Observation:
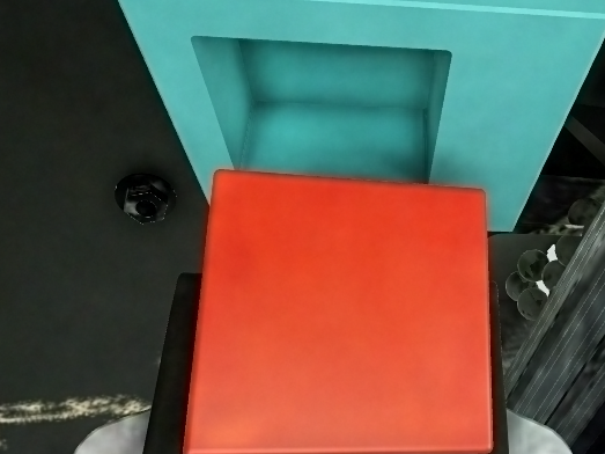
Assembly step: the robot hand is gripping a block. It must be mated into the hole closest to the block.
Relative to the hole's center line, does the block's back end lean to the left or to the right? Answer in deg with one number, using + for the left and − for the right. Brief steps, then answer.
Leading end at (344, 212)
30 mm back along its center line: (338, 361)
If it were straight, that would be at (335, 355)
The difference has a component of 4.8 px to the right
At about 5.36 px/mm, that's 4.8 / 5.36 = 0.9 mm
Its back end leans asin(0.9 / 30) = 2° that way, so its leading end points to the left
Answer: -2
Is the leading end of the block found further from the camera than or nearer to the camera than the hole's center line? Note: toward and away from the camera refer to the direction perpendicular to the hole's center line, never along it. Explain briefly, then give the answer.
Leading end at (344, 212), hole at (329, 125)
Gap along the axis ≈ 19.5 mm
Pushed straight in, it lands at (350, 138)
Its miss has a component of 10.6 px further from the camera
Scale that way ≈ 2.81 px/mm
Offset = 10.6 / 2.81 = 3.8 mm
Answer: Further
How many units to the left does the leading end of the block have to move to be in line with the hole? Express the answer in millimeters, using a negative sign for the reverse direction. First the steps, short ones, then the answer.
Leading end at (344, 212), hole at (329, 125)
Gap along the axis ≈ 19.5 mm
Pushed straight in, it lands at (350, 138)
Its miss has a component of 21.6 px to the right
Scale that way ≈ 4.54 px/mm
Offset = 21.6 / 4.54 = 4.8 mm
Answer: 4.8
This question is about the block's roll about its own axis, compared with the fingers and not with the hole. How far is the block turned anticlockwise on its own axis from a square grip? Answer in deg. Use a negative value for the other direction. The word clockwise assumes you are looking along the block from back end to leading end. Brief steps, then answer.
Across its leading end, its midline runs from (228, 205) to (453, 219)
Square in the fingers, that would run from (229, 208) to (455, 216)
So it's rolled about 6° clockwise
Answer: -6
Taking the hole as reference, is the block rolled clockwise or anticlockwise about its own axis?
Clockwise
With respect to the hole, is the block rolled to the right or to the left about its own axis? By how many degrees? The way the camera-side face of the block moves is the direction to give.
Right, 7°
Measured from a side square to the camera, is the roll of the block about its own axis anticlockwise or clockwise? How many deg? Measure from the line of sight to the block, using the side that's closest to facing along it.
Clockwise, 4°
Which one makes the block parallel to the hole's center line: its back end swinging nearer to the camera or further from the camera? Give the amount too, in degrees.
Nearer, 15°
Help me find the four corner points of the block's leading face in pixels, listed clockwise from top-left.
(212, 166), (487, 187), (428, 242), (238, 232)
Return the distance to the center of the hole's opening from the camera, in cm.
12.7 cm
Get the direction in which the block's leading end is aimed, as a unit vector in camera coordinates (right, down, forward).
[0.01, -0.96, 0.27]
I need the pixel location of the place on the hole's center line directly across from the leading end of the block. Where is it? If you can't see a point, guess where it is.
(322, 201)
